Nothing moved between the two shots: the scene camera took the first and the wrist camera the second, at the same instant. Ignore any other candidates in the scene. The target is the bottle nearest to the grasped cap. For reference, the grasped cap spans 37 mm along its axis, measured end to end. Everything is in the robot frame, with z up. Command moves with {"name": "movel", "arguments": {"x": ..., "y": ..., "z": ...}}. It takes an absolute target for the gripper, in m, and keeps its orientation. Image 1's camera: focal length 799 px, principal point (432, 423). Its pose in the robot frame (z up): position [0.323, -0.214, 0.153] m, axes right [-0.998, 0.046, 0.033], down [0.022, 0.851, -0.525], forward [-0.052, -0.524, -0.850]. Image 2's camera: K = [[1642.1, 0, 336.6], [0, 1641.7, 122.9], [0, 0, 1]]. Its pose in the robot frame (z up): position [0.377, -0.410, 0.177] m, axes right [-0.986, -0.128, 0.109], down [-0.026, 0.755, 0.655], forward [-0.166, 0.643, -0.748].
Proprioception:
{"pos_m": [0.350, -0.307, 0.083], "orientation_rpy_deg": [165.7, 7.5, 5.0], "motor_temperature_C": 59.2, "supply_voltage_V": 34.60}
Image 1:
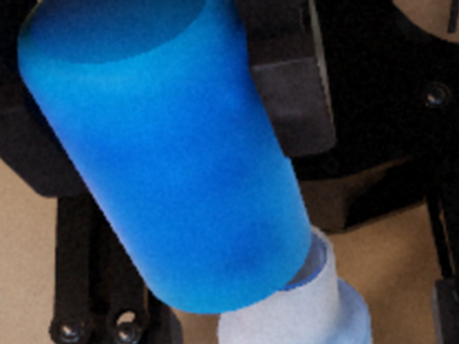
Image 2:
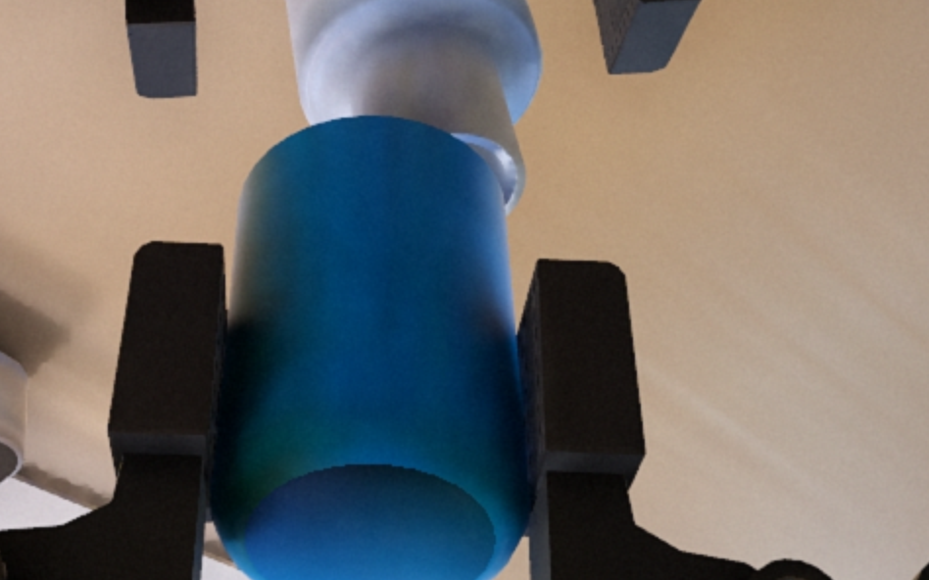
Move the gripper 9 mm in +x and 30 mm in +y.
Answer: {"name": "movel", "arguments": {"x": 0.359, "y": -0.277, "z": 0.083}}

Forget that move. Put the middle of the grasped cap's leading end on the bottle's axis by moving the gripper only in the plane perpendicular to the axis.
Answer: {"name": "movel", "arguments": {"x": 0.342, "y": -0.308, "z": 0.083}}

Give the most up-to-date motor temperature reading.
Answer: 59.2 C
